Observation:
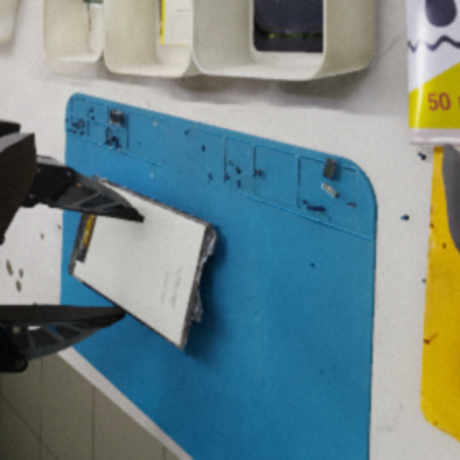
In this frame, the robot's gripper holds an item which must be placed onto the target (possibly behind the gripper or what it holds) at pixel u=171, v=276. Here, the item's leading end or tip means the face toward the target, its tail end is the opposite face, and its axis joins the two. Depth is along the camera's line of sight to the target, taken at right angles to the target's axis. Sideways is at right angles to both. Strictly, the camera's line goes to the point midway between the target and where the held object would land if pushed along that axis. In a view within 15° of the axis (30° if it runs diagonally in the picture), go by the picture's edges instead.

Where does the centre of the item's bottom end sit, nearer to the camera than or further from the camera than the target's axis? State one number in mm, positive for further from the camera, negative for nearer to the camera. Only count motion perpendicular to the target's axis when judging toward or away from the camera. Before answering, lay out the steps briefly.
Leading end at (128, 248), target at (171, 276)
Gap along the axis ≈ 15.6 mm
Pushed straight on, it lands at (149, 244)
Its miss has a component of 15.2 px further from the camera
Scale that way ≈ 0.85 px/mm
Offset = 15.2 / 0.85 = 17.9 mm
Final answer: 17.9
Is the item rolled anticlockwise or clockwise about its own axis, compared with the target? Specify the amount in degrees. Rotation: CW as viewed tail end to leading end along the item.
Anticlockwise, 1°
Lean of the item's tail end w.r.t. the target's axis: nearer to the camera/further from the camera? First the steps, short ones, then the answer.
Leading end at (128, 248)
10 mm back along its center line: (116, 248)
If it were straight, that would be at (115, 252)
The difference has a component of 1.0 px nearer to the camera
At about 0.79 px/mm, that's 1.0 / 0.79 = 1.3 mm
Its tail end leans asin(1.3 / 10) = 7° that way, so its leading end points further from the camera
Final answer: Nearer
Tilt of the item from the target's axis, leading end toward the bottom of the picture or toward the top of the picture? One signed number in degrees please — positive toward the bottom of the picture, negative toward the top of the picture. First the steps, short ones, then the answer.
Leading end at (128, 248)
10 mm back along its center line: (116, 248)
If it were straight, that would be at (115, 252)
The difference has a component of 3.6 px toward the top of the picture
At about 1.64 px/mm, that's 3.6 / 1.64 = 2.2 mm
Its tail end leans asin(2.2 / 10) = 13° that way, so its leading end points toward the bottom of the picture
Final answer: 13
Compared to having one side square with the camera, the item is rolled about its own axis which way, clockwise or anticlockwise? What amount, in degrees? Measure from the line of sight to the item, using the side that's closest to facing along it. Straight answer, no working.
Clockwise, 14°
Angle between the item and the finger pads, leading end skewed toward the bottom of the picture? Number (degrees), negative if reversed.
0
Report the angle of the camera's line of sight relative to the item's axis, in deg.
54°
